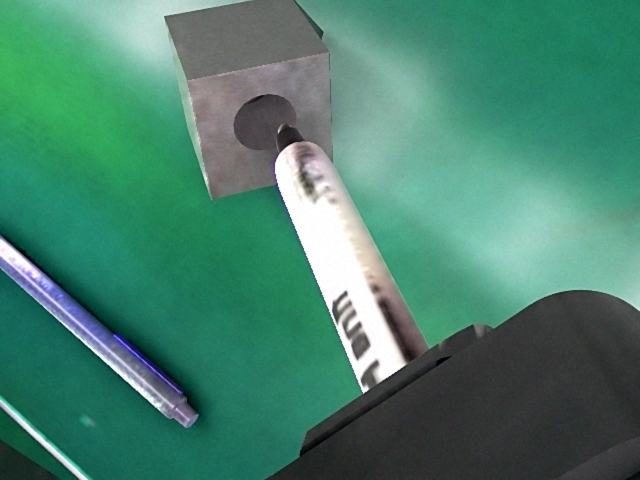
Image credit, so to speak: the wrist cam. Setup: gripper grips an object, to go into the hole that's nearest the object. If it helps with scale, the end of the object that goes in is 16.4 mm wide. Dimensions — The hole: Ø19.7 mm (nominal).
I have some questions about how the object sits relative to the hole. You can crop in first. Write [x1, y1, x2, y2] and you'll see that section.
[180, 90, 370, 280]
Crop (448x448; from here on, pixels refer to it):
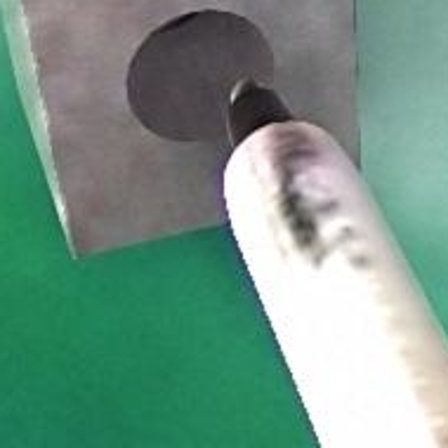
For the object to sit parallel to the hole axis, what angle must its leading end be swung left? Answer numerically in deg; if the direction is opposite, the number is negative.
1
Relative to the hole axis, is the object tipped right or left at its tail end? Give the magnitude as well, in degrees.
left, 1 degree
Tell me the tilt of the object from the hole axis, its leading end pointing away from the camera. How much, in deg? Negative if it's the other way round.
1
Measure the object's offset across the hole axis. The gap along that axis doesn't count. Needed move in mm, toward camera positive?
2.3 mm
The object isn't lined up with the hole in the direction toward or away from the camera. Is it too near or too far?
Too far
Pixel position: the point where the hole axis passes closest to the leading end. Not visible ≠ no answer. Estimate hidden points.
(206, 88)
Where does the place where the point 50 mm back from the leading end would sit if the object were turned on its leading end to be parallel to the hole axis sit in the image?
(373, 341)
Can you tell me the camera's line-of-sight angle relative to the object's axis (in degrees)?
36 degrees
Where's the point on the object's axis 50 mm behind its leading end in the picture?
(362, 342)
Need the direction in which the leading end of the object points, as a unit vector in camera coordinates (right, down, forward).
[-0.29, -0.66, 0.69]
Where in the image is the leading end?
(243, 86)
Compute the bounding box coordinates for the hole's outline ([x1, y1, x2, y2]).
[125, 9, 274, 142]
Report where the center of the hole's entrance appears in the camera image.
(201, 78)
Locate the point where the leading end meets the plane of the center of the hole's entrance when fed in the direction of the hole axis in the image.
(237, 76)
